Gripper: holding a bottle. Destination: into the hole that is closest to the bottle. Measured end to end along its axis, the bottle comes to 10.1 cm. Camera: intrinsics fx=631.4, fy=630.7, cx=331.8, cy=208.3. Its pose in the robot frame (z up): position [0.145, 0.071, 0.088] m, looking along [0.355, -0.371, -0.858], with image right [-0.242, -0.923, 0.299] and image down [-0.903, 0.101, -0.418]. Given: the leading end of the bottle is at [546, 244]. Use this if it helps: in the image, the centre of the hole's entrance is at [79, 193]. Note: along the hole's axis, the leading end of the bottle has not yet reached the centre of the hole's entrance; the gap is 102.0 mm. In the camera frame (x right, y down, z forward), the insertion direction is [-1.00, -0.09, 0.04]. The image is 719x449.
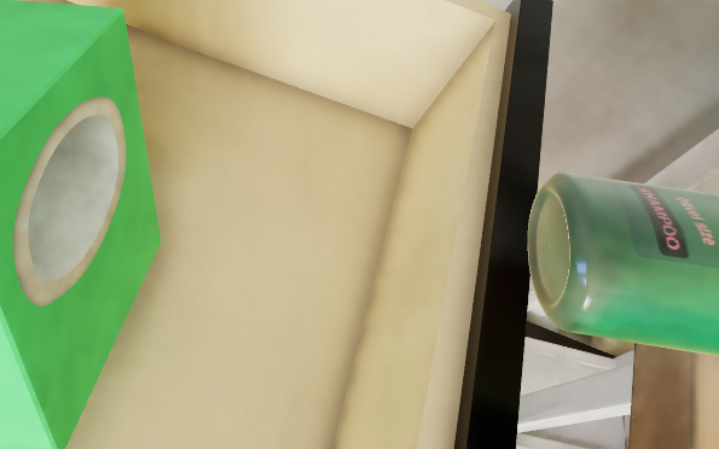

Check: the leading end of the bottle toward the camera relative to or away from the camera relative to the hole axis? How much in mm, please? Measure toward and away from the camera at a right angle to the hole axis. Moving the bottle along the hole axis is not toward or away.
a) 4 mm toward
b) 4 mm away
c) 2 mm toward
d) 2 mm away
d
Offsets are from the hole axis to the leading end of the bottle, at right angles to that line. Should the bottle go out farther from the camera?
No
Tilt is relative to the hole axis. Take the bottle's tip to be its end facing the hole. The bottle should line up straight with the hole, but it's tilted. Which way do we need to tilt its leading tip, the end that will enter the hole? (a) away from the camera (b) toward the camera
a
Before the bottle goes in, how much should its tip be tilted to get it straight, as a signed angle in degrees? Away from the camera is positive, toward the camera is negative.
+2°
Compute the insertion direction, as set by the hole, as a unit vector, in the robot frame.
[0.33, 0.90, -0.30]
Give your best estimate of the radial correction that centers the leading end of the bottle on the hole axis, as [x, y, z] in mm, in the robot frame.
[1.6, 0.2, 2.5]
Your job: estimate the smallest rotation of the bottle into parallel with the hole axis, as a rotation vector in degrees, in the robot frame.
[-3, 2, 2]
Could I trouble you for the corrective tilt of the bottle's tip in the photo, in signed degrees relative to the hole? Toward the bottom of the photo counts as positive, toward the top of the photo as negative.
+3°
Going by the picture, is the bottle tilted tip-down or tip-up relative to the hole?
tip-up
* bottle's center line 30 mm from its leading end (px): [685, 265]
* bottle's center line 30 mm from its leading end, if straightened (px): [688, 257]
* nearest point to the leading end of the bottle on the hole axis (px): [550, 233]
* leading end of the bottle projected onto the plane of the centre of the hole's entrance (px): [82, 204]
